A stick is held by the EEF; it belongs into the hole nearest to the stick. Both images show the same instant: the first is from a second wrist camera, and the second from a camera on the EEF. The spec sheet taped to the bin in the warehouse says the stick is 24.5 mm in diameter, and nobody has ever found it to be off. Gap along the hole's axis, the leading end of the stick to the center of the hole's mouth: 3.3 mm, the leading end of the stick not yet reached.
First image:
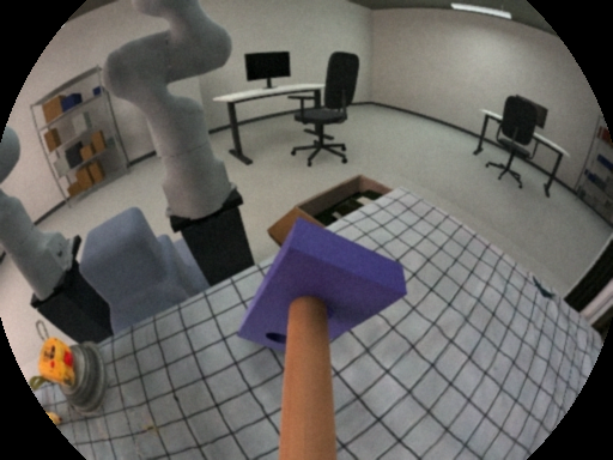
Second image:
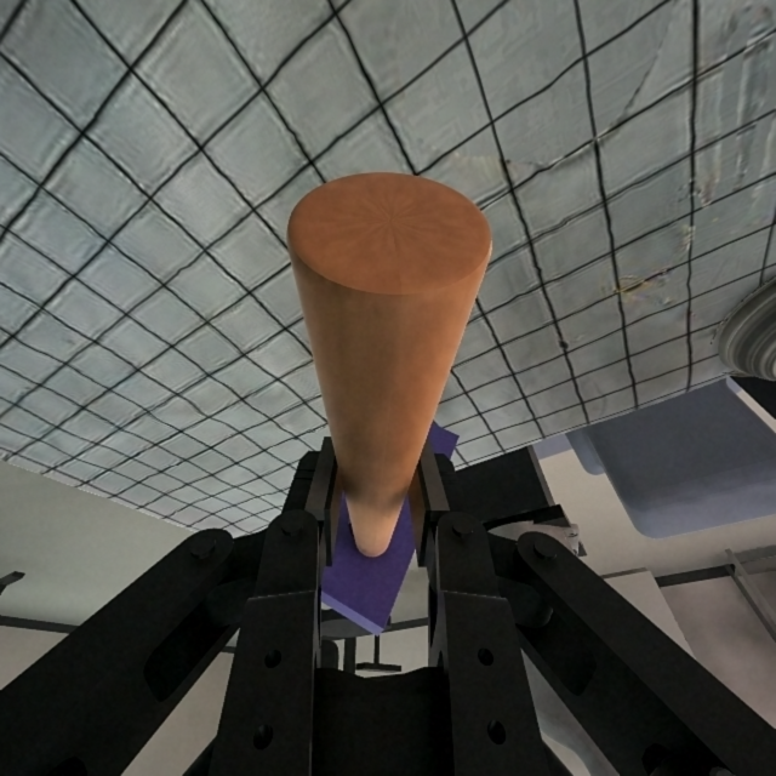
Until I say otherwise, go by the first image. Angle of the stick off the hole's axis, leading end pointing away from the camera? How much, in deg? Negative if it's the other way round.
14
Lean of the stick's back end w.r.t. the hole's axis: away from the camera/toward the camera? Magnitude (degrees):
14 degrees toward
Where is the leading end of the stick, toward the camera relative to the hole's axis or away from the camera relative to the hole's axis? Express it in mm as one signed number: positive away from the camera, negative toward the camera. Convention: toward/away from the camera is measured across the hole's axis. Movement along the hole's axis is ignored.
-11
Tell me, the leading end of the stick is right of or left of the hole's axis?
Left
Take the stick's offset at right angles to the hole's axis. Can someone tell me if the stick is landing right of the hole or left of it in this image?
It's landing left of it.
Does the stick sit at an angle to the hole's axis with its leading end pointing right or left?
Left
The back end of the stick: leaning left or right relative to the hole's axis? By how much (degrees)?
8 degrees right
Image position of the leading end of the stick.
(308, 307)
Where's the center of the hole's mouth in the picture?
(313, 311)
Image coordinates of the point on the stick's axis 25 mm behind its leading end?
(308, 339)
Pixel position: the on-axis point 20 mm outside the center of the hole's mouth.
(309, 337)
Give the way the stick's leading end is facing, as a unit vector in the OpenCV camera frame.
[0.01, -0.48, 0.88]
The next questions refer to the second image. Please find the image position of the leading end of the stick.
(372, 538)
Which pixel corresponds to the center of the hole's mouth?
(367, 523)
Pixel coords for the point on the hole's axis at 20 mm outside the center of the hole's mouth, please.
(372, 512)
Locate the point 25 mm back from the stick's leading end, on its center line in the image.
(372, 532)
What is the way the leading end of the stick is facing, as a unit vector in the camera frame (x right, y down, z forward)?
[-0.05, 0.53, 0.85]
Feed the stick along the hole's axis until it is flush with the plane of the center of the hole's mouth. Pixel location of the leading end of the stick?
(371, 539)
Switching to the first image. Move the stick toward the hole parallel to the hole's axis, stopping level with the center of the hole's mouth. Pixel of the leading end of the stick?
(308, 303)
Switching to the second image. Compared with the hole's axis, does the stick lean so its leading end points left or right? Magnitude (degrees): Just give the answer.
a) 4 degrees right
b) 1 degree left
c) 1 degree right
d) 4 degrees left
a
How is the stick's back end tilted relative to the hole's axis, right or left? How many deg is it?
4 degrees left
